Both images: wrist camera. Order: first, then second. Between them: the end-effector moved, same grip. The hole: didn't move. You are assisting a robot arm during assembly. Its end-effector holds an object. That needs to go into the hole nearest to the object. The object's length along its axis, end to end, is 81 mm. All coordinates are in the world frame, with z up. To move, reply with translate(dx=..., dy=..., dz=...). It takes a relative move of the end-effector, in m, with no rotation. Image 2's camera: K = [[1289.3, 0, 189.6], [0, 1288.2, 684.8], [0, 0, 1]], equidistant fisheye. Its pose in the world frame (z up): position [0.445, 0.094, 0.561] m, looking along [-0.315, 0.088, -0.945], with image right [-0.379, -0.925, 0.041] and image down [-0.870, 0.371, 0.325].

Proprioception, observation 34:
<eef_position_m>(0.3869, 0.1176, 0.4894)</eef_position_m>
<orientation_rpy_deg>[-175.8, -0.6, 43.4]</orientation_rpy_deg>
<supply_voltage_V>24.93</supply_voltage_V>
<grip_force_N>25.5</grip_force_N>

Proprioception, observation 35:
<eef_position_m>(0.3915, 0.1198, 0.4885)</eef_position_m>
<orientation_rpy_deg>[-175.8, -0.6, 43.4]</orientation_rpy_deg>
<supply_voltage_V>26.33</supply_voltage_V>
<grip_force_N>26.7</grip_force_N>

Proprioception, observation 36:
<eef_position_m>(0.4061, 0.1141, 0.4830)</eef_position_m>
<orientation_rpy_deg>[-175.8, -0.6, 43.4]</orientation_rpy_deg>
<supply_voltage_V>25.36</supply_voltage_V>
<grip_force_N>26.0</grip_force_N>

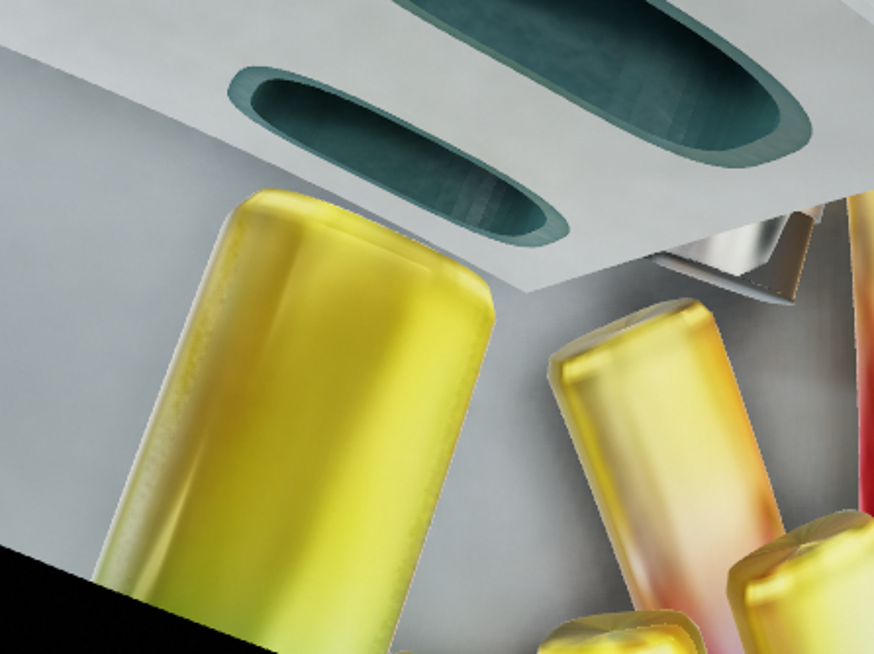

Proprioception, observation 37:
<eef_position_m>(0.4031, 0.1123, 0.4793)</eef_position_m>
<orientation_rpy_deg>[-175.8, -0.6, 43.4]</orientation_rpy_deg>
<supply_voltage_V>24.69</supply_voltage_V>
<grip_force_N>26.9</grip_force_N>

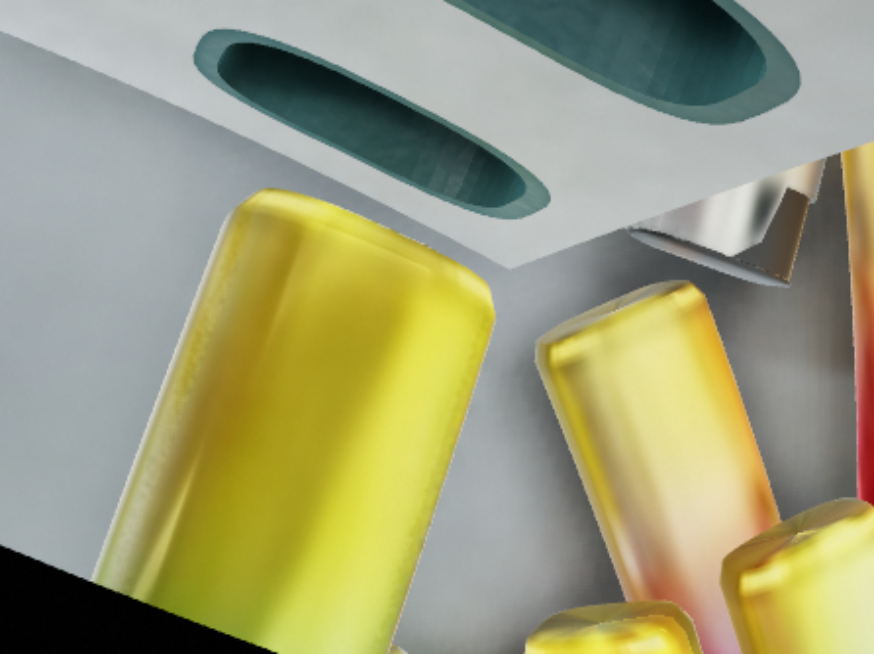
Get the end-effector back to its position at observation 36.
translate(dx=0.0030, dy=0.0018, dz=0.0037)

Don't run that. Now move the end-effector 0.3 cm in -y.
translate(dx=0.0000, dy=-0.0030, dz=0.0000)

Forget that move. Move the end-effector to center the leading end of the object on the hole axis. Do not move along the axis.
translate(dx=0.0027, dy=0.0023, dz=0.0009)
